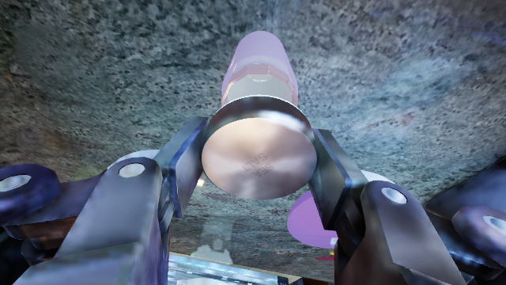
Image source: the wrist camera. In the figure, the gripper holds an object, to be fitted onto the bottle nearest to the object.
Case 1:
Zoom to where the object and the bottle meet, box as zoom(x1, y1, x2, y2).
zoom(200, 20, 360, 180)
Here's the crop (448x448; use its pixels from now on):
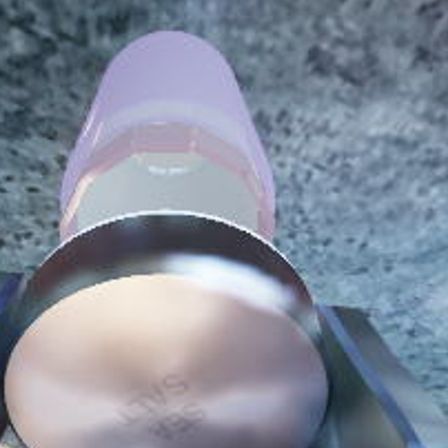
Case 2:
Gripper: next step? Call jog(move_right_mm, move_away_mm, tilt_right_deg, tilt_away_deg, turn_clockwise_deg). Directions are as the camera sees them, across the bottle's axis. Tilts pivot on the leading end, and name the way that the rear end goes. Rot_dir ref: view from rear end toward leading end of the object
jog(0.0, -4.6, 0, 0, 0)
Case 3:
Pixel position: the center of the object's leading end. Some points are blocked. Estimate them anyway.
[165, 345]
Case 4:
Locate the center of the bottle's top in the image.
[166, 249]
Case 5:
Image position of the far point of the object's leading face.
[163, 441]
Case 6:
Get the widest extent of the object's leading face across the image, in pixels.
296 px
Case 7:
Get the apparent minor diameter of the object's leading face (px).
232 px
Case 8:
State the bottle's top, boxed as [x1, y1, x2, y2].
[59, 142, 274, 333]
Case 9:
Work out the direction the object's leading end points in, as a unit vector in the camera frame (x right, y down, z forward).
[0.03, -0.63, 0.78]
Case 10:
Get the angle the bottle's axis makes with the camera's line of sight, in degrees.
29°
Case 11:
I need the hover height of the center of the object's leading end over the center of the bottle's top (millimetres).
21 mm
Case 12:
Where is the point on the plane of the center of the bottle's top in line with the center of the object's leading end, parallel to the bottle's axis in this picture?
[166, 271]
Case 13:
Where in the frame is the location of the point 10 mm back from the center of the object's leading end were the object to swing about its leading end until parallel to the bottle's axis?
[164, 390]
